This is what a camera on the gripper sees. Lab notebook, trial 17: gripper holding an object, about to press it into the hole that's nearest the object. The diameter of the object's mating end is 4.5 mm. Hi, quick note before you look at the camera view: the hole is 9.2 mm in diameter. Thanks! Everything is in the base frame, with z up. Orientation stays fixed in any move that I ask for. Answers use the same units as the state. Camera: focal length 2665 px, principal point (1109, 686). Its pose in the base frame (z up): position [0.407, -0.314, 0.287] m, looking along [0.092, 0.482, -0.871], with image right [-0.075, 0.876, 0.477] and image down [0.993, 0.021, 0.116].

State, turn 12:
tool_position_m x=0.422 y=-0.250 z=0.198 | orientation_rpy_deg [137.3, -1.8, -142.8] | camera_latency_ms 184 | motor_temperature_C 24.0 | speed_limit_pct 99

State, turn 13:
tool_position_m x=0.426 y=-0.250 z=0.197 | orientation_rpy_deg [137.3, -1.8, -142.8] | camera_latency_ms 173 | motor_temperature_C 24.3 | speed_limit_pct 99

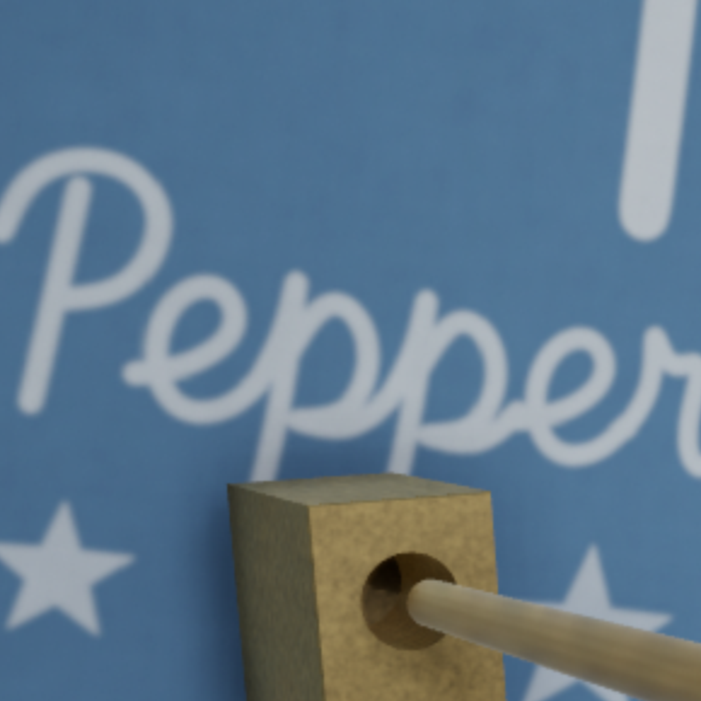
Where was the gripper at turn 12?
x=0.422 y=-0.250 z=0.198
